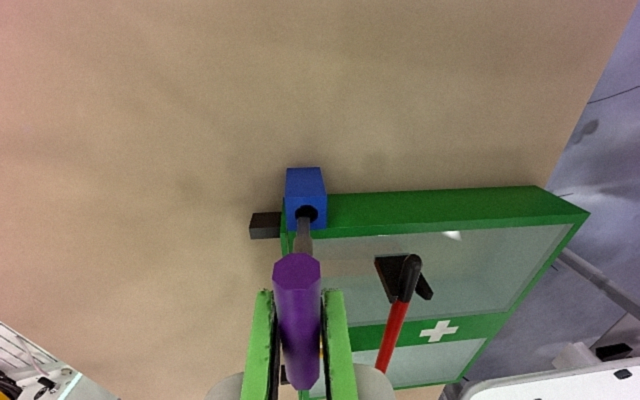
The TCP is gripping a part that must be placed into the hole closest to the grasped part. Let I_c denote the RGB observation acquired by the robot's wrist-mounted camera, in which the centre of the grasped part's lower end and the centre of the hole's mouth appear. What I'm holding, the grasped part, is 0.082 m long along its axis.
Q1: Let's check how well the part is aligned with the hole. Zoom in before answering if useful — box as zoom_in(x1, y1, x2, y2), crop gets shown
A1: zoom_in(270, 190, 370, 290)
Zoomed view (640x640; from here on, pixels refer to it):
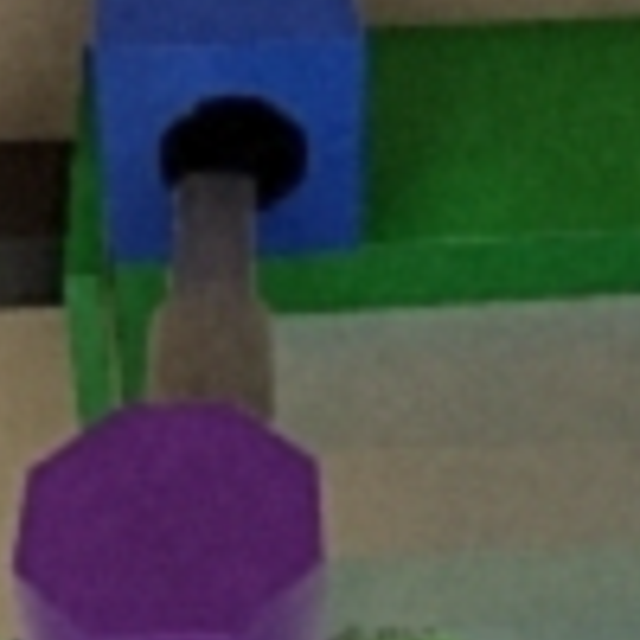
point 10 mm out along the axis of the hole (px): (237, 214)
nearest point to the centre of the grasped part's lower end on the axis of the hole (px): (234, 170)
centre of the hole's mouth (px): (233, 157)
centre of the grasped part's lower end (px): (216, 192)
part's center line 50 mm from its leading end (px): (205, 577)

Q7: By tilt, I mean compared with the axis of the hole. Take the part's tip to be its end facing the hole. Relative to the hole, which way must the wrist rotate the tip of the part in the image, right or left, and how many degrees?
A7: Left, 3 degrees

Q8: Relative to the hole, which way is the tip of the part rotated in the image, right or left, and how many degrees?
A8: Right, 3 degrees
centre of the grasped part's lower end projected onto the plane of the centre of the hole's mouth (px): (215, 179)

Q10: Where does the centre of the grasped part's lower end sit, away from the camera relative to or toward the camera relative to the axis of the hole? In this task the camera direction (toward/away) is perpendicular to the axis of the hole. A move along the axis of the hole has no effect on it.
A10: away

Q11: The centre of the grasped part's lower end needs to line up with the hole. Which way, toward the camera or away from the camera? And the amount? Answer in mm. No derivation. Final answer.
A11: toward, 2.7 mm
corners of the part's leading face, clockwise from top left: (182, 166), (248, 164), (250, 218), (184, 219)
